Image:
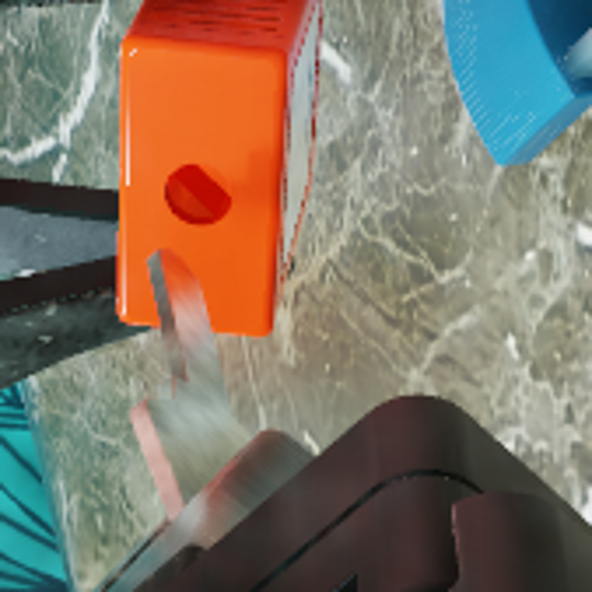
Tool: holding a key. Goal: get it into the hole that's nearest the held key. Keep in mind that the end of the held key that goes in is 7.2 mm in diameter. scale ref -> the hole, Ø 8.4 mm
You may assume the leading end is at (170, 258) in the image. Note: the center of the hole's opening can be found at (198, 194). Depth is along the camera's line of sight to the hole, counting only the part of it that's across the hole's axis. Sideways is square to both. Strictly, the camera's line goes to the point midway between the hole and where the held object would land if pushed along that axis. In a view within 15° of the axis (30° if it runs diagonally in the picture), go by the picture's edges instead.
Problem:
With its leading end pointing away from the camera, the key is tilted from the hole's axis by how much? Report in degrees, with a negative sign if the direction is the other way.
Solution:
-1

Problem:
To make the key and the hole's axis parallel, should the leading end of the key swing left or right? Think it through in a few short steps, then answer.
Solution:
Leading end at (170, 258)
30 mm back along its center line: (205, 413)
If it were straight, that would be at (120, 386)
The difference has a component of 89.1 px right
At about 9.53 px/mm, that's 89.1 / 9.53 = 9.3 mm
Its tail end leans asin(9.3 / 30) = 18° that way, so its leading end points left
Answer: right

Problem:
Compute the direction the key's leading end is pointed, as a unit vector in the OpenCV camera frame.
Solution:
[-0.19, -0.57, 0.80]

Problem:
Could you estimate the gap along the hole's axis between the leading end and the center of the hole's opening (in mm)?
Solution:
11.5

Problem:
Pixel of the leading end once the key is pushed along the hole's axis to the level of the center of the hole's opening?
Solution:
(186, 216)
